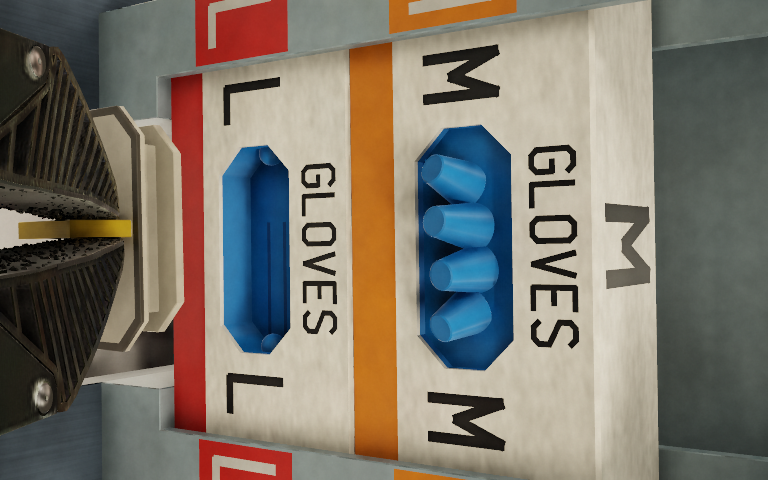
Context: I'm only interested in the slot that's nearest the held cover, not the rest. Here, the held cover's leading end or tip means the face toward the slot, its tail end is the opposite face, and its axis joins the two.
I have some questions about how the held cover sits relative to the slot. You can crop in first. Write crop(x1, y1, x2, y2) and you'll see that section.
crop(0, 40, 380, 420)
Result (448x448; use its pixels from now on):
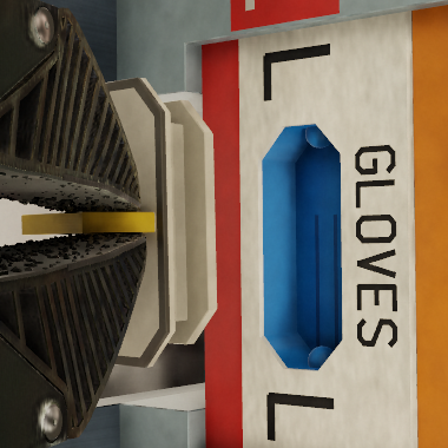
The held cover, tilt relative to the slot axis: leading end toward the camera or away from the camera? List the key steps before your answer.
If it were straight, the held cover would be seen about 48° from end-on
It's seen about 52° from end-on
Its tail end leans 52 - 48 = 4° away from the camera, so its leading end points toward the camera
So: toward
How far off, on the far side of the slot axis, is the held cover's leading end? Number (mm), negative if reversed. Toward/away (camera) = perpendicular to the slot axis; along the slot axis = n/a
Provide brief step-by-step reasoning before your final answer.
Leading end at (176, 222), slot at (299, 246)
Gap along the axis ≈ 35.9 mm
Pushed straight in, it lands at (293, 224)
Its miss has a component of 6.0 px away from the camera
Scale that way ≈ 3.17 px/mm
Offset = 6.0 / 3.17 = 1.9 mm
So: 1.9
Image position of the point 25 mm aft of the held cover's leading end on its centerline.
(69, 223)
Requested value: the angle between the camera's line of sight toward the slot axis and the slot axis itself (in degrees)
42 degrees
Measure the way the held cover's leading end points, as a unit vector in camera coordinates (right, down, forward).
[0.60, -0.02, 0.80]
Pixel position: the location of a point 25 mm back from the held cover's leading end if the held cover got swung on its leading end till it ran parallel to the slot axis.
(74, 221)
